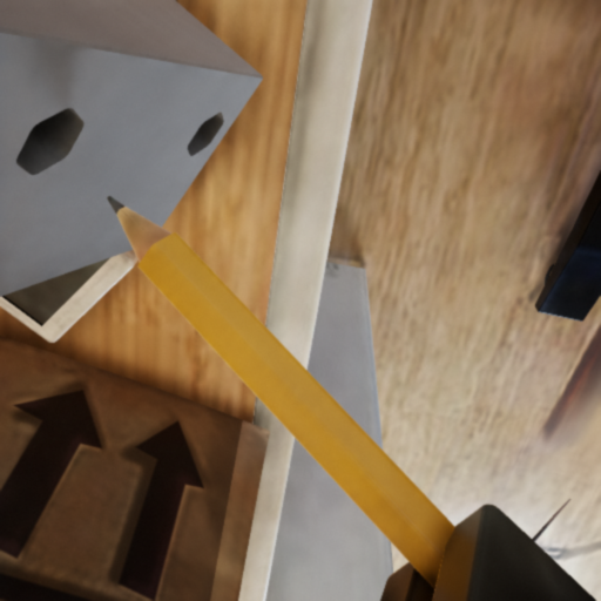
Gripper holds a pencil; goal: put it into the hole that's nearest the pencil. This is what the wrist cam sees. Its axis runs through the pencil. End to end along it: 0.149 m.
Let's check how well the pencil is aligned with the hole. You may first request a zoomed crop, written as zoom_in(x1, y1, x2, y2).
zoom_in(0, 30, 330, 360)
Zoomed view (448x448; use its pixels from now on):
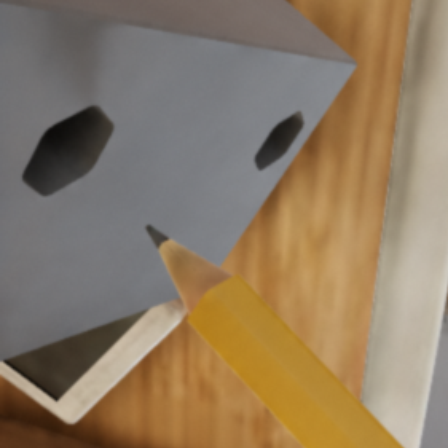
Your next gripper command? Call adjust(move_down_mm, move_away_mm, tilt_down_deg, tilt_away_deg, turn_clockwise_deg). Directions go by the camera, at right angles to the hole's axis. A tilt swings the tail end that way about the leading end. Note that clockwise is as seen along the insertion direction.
adjust(-0.4, -3.9, -5, 7, 0)
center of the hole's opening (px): [69, 152]
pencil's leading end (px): [147, 226]
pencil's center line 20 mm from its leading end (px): [268, 356]
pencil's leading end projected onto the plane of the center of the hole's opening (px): [81, 167]
